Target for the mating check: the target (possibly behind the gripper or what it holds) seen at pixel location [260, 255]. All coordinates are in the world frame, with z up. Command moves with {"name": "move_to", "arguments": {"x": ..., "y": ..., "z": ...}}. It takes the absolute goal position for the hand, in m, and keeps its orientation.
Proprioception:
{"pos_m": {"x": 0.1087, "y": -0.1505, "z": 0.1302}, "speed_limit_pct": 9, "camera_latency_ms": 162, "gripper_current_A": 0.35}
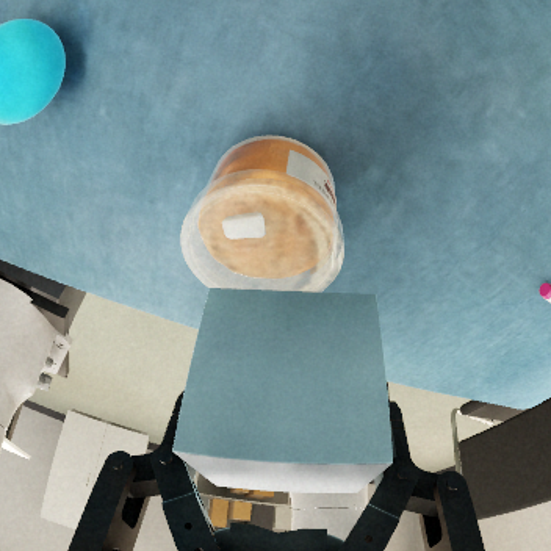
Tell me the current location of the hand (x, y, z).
{"x": 0.1087, "y": -0.1505, "z": 0.1302}

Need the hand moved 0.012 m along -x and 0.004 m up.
{"name": "move_to", "arguments": {"x": 0.0967, "y": -0.1505, "z": 0.1342}}
